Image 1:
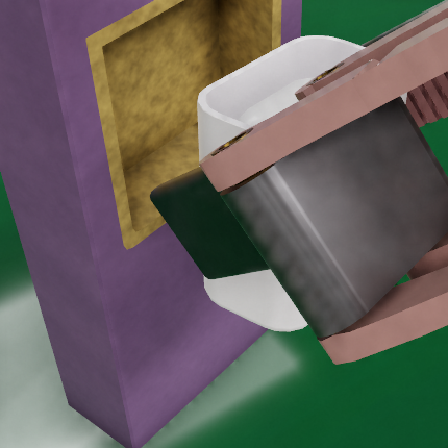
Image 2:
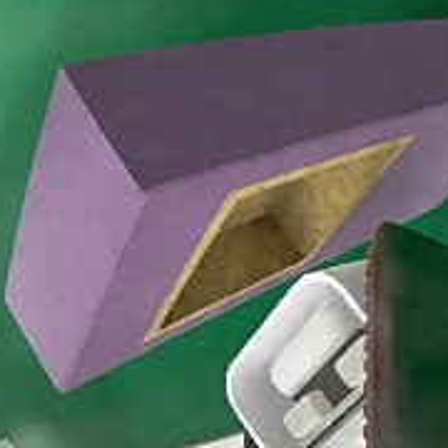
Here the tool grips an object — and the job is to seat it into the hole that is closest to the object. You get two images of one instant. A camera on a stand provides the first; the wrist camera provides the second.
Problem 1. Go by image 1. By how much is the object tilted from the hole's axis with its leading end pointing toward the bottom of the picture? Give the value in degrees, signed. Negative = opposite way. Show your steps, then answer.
Leading end at (249, 160)
10 mm back along its center line: (288, 176)
If it were straight, that would be at (286, 182)
The difference has a component of 5.7 px toward the top of the picture
At about 4.77 px/mm, that's 5.7 / 4.77 = 1.2 mm
Its back end leans asin(1.2 / 10) = 7° that way, so its leading end points toward the bottom of the picture
Final answer: 7

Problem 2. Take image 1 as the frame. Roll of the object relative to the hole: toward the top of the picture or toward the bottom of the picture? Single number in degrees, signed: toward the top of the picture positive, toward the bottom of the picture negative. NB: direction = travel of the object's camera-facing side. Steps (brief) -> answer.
Across its leading end, its midline runs from (248, 246) to (251, 61)
Matched to the hole, that would run from (257, 237) to (240, 69)
So it's rolled about 9° toward the top of the picture
Final answer: 9
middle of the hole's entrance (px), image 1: (200, 96)
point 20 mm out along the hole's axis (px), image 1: (272, 137)
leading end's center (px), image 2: (331, 302)
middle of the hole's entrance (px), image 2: (278, 236)
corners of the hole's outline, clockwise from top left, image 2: (237, 199), (403, 142), (304, 260), (156, 331)
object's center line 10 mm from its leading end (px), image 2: (357, 337)
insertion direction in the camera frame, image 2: [-0.61, -0.78, 0.14]
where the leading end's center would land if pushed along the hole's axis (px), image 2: (284, 241)
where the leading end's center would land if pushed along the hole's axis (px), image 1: (187, 124)
